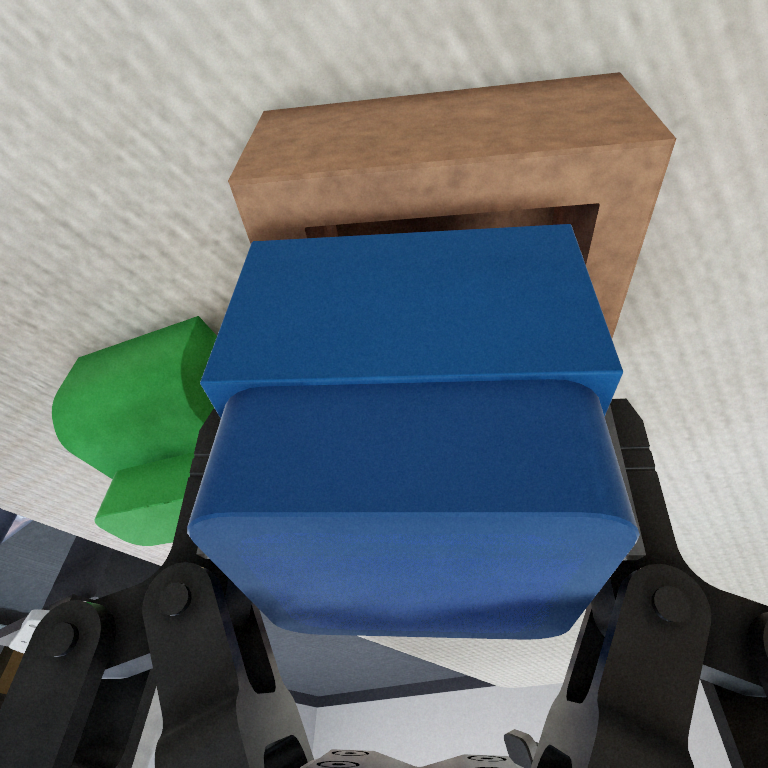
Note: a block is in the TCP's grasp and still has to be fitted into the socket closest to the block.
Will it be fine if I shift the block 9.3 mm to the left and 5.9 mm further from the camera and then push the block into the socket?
Not yet. That move goes the wrong way. Shift the block 9.3 mm to the right and 5.9 mm further from the camera. Then guide it straight in.
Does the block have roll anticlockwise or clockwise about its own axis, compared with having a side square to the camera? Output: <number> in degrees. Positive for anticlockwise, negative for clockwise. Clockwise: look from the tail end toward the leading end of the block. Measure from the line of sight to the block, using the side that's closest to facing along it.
2.8
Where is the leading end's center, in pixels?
(413, 345)
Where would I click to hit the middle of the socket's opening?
(449, 325)
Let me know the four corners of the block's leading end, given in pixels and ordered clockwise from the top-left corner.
(250, 241), (572, 223), (528, 418), (313, 422)
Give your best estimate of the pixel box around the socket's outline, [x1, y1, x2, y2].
[304, 203, 600, 406]
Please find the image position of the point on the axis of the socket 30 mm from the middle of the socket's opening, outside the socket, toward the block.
(456, 413)
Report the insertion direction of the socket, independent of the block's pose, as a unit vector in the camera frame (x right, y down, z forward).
[0.04, -0.75, 0.66]
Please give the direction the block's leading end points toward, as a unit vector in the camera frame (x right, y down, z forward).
[0.04, -0.77, 0.64]
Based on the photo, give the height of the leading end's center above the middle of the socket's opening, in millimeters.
12.9 mm
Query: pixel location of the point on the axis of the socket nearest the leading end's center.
(452, 360)
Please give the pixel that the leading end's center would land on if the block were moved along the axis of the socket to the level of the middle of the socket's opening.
(413, 310)
